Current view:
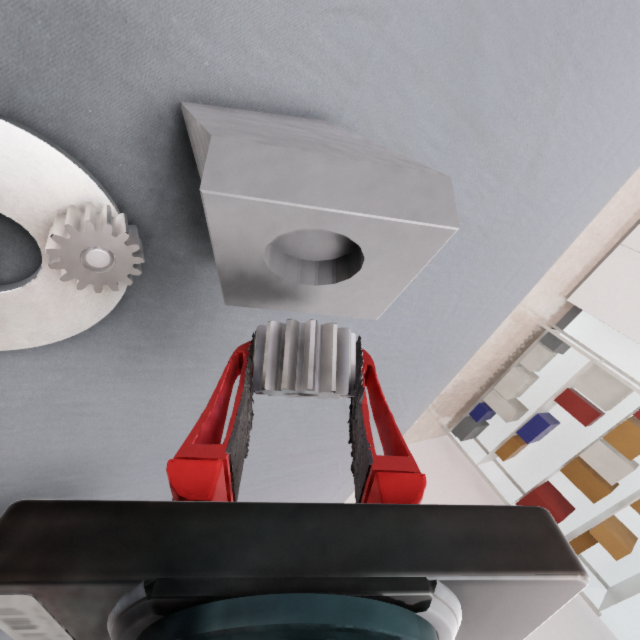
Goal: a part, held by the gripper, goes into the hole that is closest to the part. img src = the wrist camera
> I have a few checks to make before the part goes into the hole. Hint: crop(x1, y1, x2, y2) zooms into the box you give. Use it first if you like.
crop(190, 190, 450, 450)
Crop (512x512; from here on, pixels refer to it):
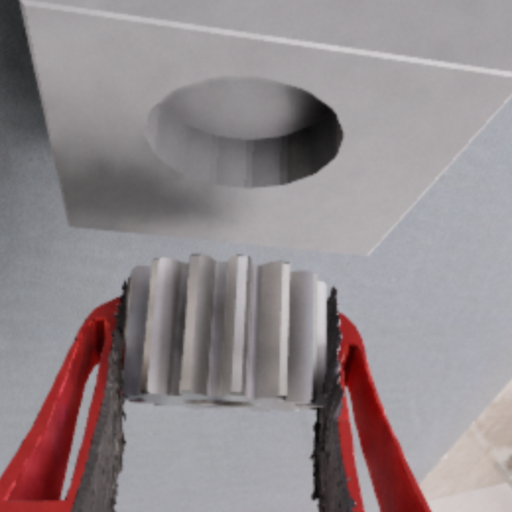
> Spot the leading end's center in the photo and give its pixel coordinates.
[227, 282]
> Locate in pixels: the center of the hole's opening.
[244, 140]
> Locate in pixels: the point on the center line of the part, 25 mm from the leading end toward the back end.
[221, 401]
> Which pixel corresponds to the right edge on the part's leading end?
[325, 288]
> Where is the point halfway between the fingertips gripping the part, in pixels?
[223, 320]
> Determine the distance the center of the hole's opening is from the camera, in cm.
15.0 cm
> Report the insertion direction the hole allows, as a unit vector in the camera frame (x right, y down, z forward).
[0.03, -0.92, 0.39]
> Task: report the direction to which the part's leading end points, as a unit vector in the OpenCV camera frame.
[0.04, -0.95, 0.30]
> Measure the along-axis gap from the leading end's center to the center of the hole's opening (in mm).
34.7 mm
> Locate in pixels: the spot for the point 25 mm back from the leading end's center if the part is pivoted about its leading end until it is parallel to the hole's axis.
[222, 399]
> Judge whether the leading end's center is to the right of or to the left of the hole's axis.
left
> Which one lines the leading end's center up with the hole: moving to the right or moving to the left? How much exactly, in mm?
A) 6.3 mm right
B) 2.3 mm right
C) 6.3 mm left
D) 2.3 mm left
B
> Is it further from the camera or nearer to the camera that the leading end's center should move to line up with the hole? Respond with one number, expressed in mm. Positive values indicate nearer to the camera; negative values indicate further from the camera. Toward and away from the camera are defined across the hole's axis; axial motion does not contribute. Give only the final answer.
+2.5
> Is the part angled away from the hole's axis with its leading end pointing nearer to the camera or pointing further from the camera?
nearer
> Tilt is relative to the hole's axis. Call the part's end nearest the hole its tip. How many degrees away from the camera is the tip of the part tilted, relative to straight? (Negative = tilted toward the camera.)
-5°
